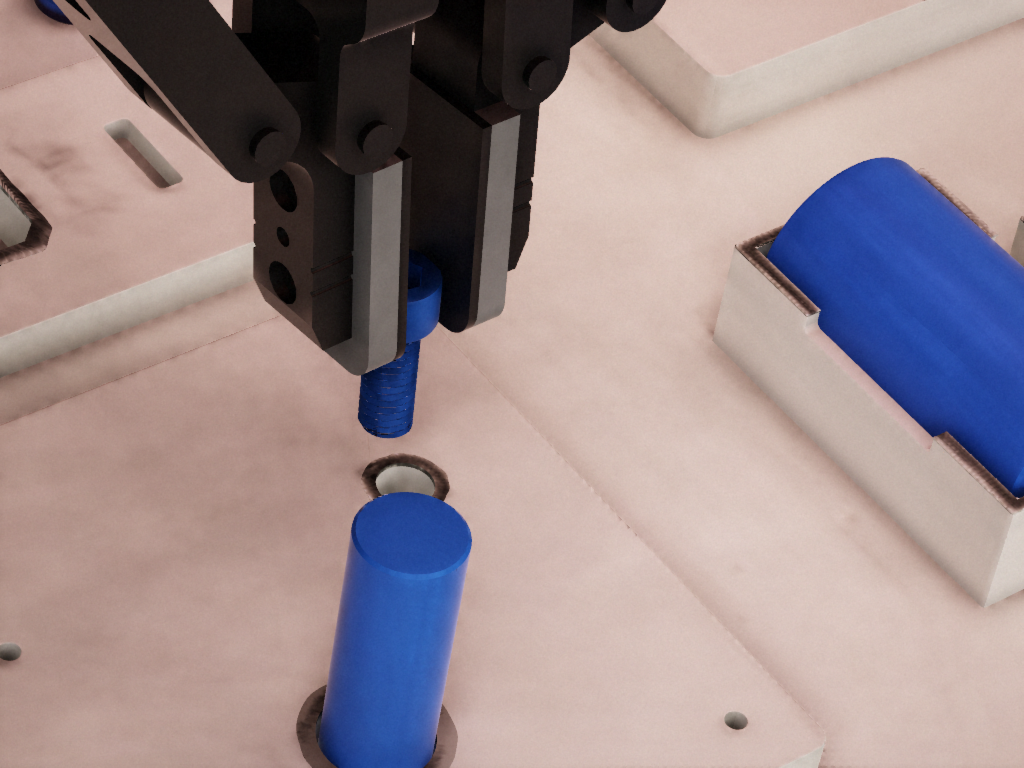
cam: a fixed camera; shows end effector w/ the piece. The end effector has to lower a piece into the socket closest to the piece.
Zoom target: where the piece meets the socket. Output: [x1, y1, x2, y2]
[250, 300, 480, 530]
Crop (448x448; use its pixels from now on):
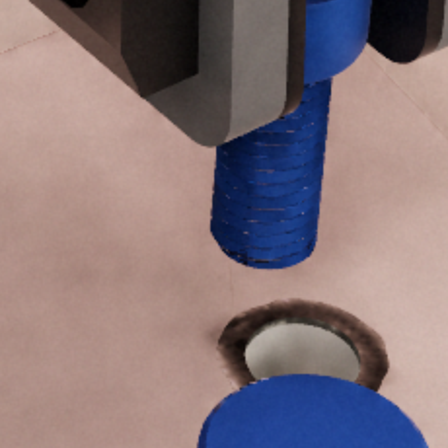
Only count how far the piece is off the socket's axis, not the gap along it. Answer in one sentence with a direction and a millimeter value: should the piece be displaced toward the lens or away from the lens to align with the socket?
It should be displaced 5.6 mm toward the lens.
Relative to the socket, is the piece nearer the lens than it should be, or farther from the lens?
Farther
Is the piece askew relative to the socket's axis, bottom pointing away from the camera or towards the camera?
towards
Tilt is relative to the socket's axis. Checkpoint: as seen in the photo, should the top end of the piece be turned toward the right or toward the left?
right
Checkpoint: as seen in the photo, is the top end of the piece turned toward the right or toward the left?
left
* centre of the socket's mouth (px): [303, 358]
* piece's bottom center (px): [263, 234]
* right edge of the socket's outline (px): [361, 368]
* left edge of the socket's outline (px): [245, 348]
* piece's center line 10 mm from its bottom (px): [272, 134]
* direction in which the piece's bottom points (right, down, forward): [-0.09, 0.75, 0.65]
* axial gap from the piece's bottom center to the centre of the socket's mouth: 6.8 mm
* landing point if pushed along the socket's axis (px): [253, 297]
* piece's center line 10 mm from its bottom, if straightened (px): [278, 139]
